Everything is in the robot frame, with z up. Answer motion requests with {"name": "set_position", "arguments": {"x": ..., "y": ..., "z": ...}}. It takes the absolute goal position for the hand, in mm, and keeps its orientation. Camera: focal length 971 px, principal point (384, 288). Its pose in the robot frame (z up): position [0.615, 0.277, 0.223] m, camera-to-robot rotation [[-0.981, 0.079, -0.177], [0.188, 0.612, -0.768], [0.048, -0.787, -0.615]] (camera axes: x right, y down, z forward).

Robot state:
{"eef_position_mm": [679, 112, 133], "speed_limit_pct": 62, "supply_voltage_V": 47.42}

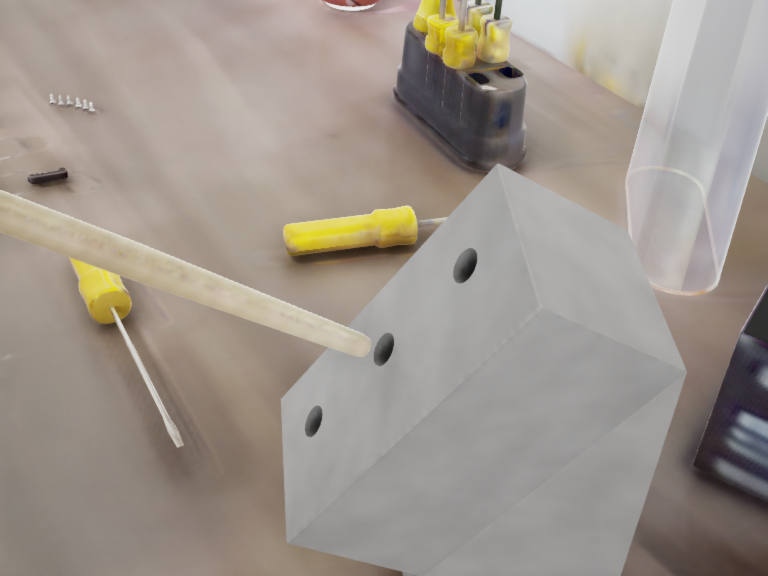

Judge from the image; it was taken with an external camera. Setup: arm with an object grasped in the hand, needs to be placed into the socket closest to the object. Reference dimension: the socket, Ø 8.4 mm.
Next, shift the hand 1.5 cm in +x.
{"name": "set_position", "arguments": {"x": 694, "y": 112, "z": 133}}

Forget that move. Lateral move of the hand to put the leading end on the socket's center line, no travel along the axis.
{"name": "set_position", "arguments": {"x": 680, "y": 108, "z": 132}}

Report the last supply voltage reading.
47.42 V
